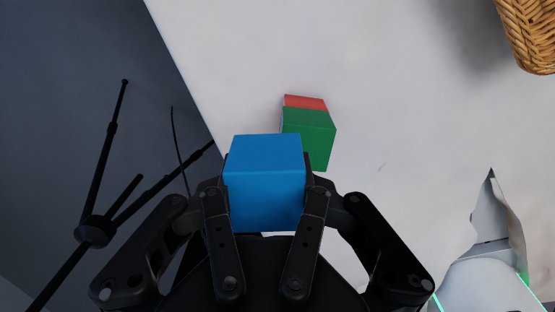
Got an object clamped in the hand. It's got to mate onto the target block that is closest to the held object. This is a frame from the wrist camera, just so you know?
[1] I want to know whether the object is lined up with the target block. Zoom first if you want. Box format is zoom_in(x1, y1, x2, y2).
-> zoom_in(160, 30, 410, 280)
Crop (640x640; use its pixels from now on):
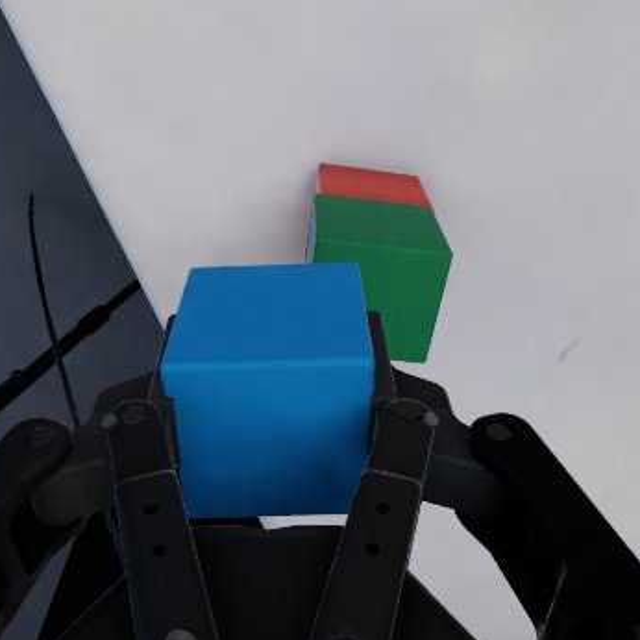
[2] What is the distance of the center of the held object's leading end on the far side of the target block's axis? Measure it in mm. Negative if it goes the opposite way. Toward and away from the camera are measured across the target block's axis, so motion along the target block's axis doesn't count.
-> -17.2
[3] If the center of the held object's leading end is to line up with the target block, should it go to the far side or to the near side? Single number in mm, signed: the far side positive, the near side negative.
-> 17.2
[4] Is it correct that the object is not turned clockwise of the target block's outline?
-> Yes
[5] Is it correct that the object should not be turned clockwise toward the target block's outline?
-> No
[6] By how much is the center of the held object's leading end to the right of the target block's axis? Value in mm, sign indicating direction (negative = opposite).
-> -33.2
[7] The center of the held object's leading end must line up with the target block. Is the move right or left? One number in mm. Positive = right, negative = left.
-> 33.2
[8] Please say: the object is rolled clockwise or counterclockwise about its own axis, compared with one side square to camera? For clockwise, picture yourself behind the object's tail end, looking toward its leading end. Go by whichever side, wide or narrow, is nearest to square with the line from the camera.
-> Counterclockwise
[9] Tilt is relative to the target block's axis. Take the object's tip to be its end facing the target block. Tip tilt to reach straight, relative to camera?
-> 2° away from the camera.
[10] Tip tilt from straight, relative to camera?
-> 2° toward the camera.
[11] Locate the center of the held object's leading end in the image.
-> (278,336)
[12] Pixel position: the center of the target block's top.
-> (374,305)
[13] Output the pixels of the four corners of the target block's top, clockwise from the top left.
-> (317,238), (455,253), (426,365), (300,353)
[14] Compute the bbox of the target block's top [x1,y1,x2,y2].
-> [300, 238, 455, 365]
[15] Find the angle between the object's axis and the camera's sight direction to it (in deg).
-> 33°
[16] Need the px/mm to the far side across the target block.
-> 2.3
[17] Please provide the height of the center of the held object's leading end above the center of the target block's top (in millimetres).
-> 44.9 mm
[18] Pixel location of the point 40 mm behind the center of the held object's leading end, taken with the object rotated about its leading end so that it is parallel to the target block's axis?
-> (274,417)
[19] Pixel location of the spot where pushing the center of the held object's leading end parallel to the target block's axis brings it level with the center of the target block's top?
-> (281,272)
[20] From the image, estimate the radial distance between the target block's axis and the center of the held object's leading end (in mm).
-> 37.3 mm
